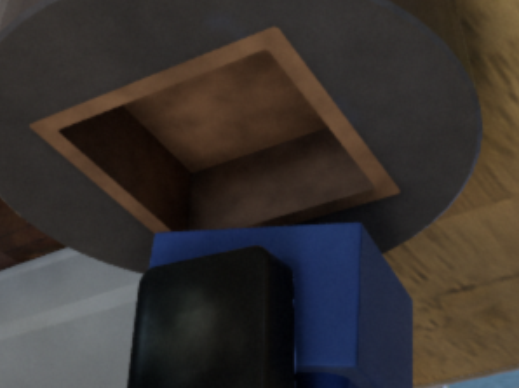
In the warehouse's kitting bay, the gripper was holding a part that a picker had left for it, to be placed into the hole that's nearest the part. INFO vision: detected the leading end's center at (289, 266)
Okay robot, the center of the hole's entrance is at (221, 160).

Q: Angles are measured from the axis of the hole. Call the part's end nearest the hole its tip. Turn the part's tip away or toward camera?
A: away
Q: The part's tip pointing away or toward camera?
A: toward
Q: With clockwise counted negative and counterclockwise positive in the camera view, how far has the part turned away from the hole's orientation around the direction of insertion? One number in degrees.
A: -8.6°
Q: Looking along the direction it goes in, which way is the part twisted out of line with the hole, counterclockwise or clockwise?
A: It's twisted 8.6° clockwise out of line.
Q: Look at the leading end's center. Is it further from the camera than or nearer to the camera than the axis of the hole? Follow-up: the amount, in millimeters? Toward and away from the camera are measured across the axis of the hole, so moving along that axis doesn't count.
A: Further, 20.7 mm
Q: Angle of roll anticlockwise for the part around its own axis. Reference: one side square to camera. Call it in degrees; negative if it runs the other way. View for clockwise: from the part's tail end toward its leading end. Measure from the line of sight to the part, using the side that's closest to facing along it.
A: 20.9
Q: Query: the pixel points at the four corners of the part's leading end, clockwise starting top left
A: (153, 231), (361, 221), (413, 299), (234, 301)
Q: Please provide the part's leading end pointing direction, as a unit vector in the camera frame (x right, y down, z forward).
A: [0.12, -0.83, 0.54]
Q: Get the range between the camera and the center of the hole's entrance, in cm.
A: 11.9 cm
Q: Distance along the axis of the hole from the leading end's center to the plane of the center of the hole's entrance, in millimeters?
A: 5.0 mm
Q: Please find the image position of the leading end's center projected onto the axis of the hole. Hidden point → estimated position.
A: (219, 188)
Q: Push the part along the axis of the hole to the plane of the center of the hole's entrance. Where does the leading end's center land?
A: (288, 239)
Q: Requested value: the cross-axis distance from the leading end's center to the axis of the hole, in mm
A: 23.1 mm
